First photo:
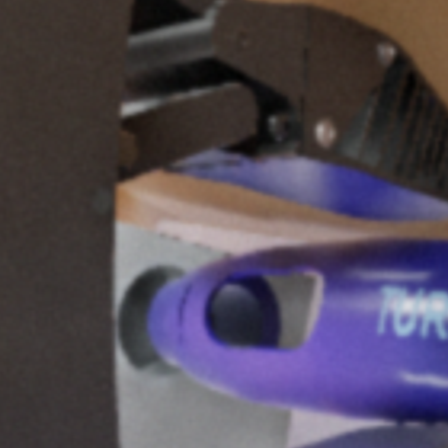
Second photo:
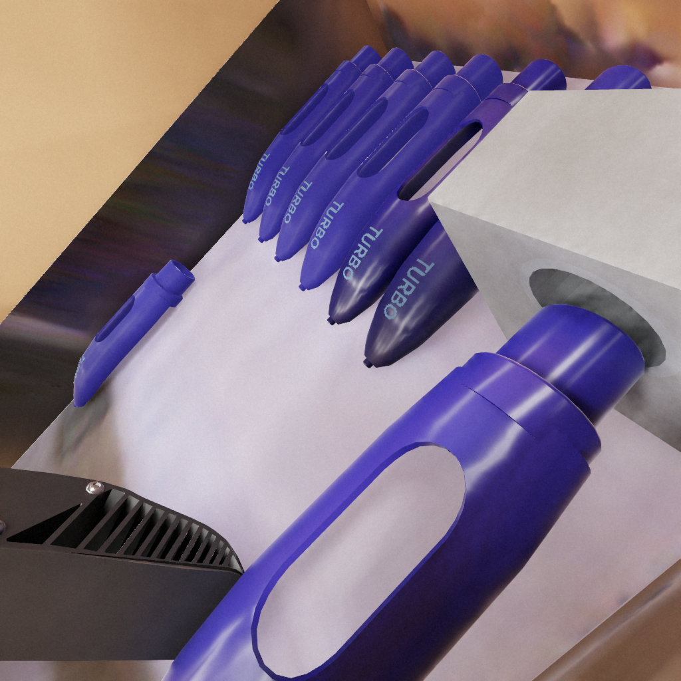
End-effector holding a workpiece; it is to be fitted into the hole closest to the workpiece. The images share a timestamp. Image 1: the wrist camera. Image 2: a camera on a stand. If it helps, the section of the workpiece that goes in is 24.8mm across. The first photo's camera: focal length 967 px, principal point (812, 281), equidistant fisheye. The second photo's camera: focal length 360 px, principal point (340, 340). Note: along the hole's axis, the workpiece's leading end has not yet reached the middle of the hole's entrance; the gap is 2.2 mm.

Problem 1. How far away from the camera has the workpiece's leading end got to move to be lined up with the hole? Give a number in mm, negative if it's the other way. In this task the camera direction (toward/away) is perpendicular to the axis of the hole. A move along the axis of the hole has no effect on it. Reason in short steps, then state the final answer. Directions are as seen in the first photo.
The first photo: leading end at (183, 322), hole at (163, 321)
The second photo: leading end at (588, 339), hole at (588, 317)
Let g be the gap along the axis, d the offset away from the first photo's camera, and s the offset downward in the first photo
s ≈ -1.2 mm
In the first photo it looks 5.8 mm out along the axis: 0.52 g + 0.85 d = 5.8
In the second photo it looks 3.7 mm out along the axis: 0.93 g + 0.33 d + 0.14 s = 3.7
Solving: g = 2.2 mm, d = 5.5 mm
So: -5.5

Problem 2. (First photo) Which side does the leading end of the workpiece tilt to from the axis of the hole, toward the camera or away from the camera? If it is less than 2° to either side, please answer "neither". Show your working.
Leading end at (183, 322)
50 mm back along its center line: (274, 326)
If it were straight, that would be at (287, 349)
The difference has a component of 16.1 px toward the camera
At about 3.12 px/mm, that's 16.1 / 3.12 = 5.2 mm
Its tail end leans asin(5.2 / 50) = 6° that way, so its leading end points away from the camera
So: Away
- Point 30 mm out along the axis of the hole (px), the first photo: (219, 337)
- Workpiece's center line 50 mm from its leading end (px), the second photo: (438, 499)
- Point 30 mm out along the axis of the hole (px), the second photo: (489, 412)
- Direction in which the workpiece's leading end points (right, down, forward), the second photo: [0.70, -0.71, 0.05]
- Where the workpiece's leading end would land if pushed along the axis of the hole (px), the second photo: (595, 332)
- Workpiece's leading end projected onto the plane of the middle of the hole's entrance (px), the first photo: (179, 321)
